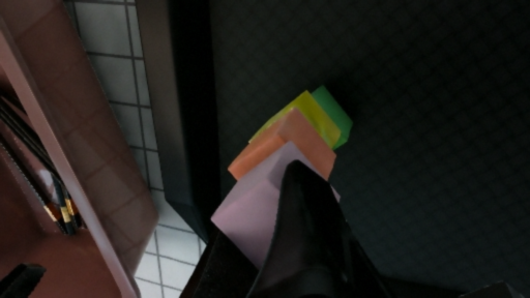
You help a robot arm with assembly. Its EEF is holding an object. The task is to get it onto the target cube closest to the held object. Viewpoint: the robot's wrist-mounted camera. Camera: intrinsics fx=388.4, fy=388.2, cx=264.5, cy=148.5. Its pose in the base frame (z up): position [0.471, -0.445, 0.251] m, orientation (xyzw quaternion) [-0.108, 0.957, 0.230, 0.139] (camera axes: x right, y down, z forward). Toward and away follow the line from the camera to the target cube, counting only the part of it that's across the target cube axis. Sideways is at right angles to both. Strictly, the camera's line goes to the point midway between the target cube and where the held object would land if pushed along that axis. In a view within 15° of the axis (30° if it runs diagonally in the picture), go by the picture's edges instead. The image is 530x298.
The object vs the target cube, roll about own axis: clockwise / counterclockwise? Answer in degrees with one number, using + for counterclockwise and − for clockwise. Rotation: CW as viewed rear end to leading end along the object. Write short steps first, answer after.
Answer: Across its leading end, its midline runs from (263, 159) to (312, 213)
Matched to the target cube, that would run from (264, 159) to (312, 213)
So it's rolled about 1° counterclockwise
So: 1
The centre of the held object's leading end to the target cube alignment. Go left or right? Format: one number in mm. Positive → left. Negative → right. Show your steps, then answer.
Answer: Leading end at (288, 187), target cube at (274, 179)
Gap along the axis ≈ 2.6 mm
Pushed straight on, it lands at (290, 184)
Its miss has a component of 16.3 px right
Scale that way ≈ 2.16 px/mm
Offset = 16.3 / 2.16 = 7.5 mm
So: 7.5
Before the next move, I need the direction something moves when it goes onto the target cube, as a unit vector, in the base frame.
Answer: [0.00, 0.00, -1.00]
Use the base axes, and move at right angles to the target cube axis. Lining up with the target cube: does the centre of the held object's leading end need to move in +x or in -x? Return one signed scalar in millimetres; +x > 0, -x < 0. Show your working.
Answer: Move right ≈ -7.6 mm, along [-0.96, 0.27, 0.00]
Move away from the camera ≈ 2.0 mm, along [0.27, 0.96, 0.00]
x: -7.6 × -0.96 + 2.0 × 0.27 = 7.8 mm
So: 7.8
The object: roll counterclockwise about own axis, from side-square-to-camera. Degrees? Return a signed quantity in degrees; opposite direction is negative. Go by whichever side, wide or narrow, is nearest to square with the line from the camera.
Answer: -25
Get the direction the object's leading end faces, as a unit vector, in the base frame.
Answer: [0.02, -0.01, -1.00]
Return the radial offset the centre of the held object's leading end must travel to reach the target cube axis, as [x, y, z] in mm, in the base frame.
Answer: [7.8, -0.2, 0.0]
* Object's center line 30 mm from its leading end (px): (269, 225)
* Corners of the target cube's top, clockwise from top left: (225, 169), (276, 131), (325, 189), (272, 221)
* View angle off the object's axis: 34°
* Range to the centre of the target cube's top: 18.2 cm
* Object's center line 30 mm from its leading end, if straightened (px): (268, 224)
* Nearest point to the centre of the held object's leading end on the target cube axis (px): (272, 181)
